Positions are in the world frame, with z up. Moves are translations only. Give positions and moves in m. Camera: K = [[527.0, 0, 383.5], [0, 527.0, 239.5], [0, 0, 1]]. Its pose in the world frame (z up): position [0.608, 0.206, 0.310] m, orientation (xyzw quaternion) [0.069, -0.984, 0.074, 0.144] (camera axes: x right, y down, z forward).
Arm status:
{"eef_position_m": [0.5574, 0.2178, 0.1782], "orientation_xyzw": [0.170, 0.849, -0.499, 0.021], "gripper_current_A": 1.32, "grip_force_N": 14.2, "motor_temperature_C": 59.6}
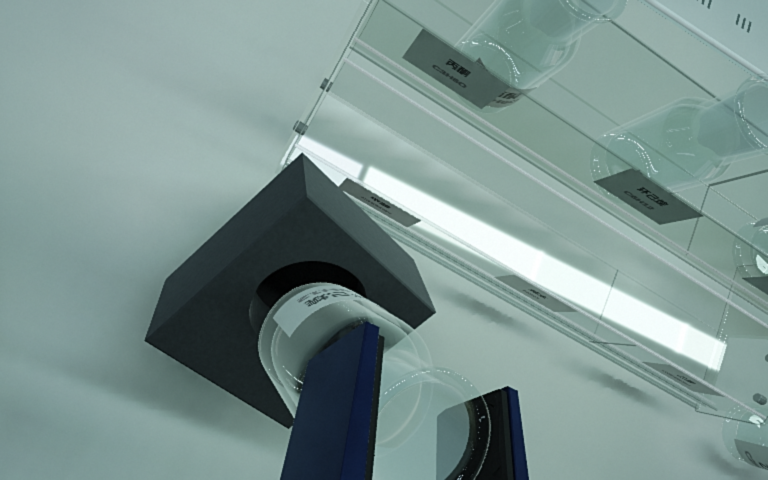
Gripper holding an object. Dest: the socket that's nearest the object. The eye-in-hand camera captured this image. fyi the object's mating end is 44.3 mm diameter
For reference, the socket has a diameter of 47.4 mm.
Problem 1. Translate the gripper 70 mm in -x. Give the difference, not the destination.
[-0.0700, 0.0000, 0.0000]
